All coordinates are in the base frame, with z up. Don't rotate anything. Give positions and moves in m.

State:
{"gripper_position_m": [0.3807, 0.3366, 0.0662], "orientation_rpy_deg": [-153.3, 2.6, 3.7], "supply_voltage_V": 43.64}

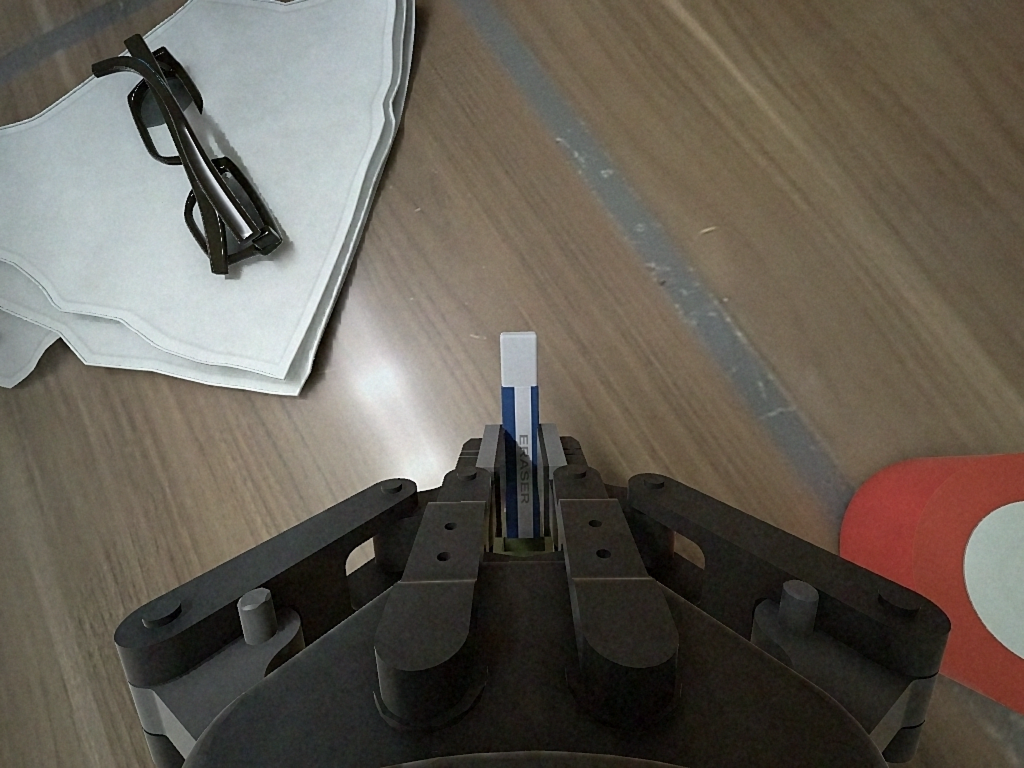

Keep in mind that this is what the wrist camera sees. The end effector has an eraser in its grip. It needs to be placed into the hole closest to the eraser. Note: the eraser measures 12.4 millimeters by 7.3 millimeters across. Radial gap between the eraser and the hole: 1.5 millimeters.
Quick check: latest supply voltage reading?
43.64 V

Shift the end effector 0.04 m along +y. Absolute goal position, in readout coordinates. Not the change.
[0.3807, 0.3766, 0.0662]
